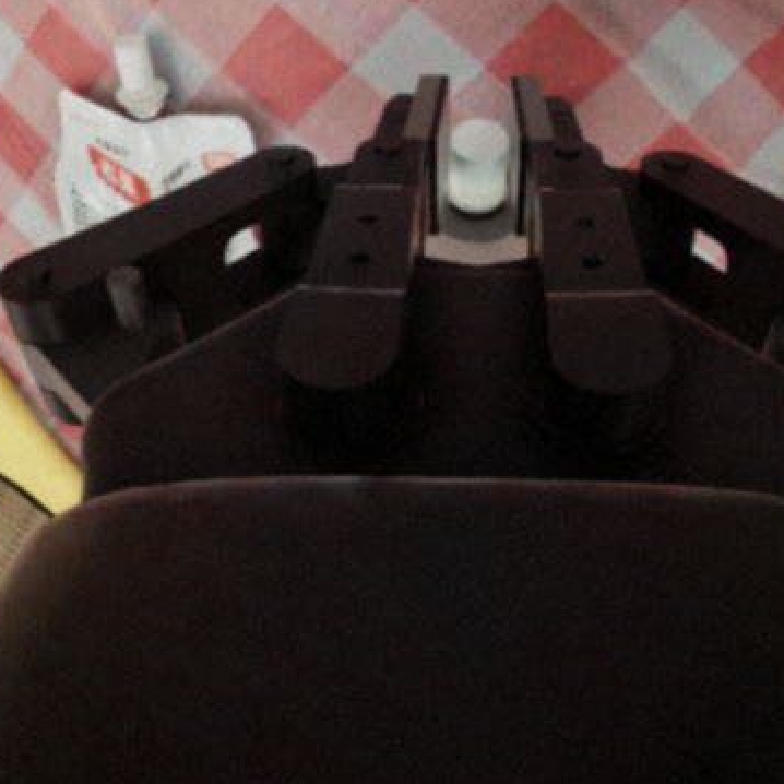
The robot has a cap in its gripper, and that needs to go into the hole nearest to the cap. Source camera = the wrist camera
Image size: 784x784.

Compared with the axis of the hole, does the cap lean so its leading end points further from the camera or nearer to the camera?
Nearer
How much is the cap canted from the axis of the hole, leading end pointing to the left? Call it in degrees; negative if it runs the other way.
2
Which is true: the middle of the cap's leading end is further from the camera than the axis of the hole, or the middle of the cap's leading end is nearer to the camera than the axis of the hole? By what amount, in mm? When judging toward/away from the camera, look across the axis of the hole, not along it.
Further, 0.6 mm
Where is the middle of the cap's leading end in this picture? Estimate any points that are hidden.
[476, 189]
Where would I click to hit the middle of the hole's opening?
[477, 193]
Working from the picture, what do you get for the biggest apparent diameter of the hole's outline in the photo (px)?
64 px
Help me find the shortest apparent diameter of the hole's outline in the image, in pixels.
54 px
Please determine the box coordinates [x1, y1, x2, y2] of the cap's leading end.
[445, 166, 506, 213]
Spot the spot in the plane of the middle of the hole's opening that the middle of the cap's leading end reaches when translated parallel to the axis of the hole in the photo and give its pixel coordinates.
[476, 191]
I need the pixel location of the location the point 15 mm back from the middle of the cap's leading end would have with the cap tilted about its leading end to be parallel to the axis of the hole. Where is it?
[476, 156]
